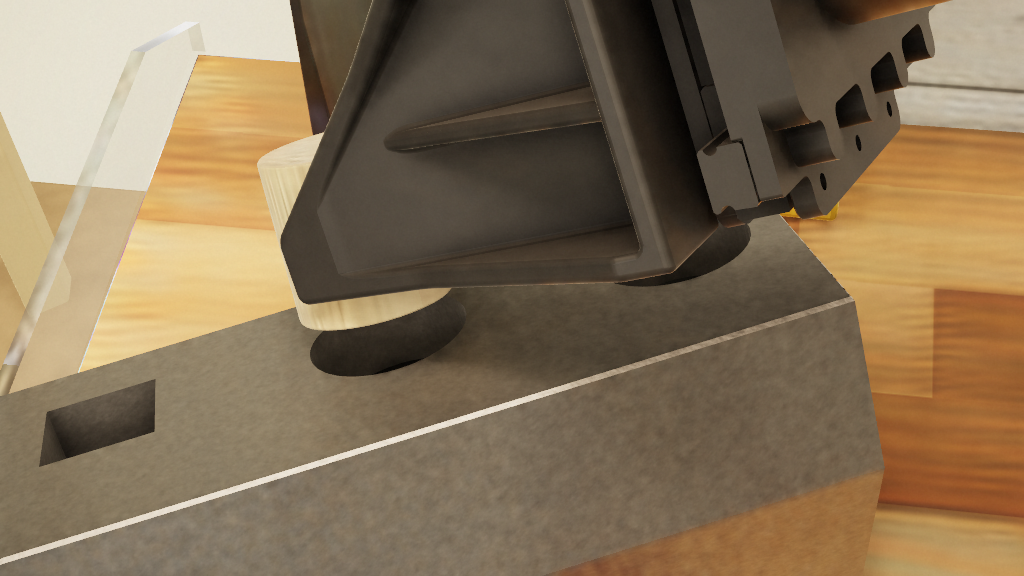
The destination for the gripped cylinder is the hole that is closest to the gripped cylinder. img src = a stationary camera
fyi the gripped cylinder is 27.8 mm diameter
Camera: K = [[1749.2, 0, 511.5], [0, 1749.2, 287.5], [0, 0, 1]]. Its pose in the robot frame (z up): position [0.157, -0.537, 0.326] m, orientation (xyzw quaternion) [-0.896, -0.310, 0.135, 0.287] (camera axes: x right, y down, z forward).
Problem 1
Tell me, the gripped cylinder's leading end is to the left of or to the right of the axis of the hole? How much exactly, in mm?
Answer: 0 mm
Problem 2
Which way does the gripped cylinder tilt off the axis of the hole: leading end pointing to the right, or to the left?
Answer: Left
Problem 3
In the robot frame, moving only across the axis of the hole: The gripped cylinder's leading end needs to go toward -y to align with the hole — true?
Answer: Yes
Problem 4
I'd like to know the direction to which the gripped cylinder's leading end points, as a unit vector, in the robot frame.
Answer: [0.51, -0.35, -0.79]
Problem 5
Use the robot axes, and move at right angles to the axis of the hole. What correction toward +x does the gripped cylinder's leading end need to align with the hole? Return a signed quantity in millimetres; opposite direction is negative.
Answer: 1
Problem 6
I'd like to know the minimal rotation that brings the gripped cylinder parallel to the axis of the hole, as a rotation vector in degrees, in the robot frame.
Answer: [7, 7, 2]
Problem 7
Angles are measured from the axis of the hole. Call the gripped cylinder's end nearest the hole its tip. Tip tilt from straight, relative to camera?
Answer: 10° toward the camera.
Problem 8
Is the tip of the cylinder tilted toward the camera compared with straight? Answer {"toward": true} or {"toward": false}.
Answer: {"toward": true}
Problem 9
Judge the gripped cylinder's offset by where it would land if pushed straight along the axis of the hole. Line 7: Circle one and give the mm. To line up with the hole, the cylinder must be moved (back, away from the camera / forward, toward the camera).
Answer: Forward, toward the camera, 2 mm
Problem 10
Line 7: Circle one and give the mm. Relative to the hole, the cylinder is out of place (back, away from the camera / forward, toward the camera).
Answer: Back, away from the camera, 2 mm
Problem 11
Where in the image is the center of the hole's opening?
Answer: (388, 333)
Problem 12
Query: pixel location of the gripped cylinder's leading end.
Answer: (377, 302)
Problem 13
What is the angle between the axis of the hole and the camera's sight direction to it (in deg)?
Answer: 64
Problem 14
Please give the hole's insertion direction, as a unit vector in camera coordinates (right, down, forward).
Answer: [0.24, 0.87, 0.43]
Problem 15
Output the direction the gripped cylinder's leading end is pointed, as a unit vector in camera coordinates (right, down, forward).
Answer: [0.23, 0.94, 0.27]
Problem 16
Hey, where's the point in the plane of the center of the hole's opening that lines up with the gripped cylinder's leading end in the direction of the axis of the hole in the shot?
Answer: (385, 329)
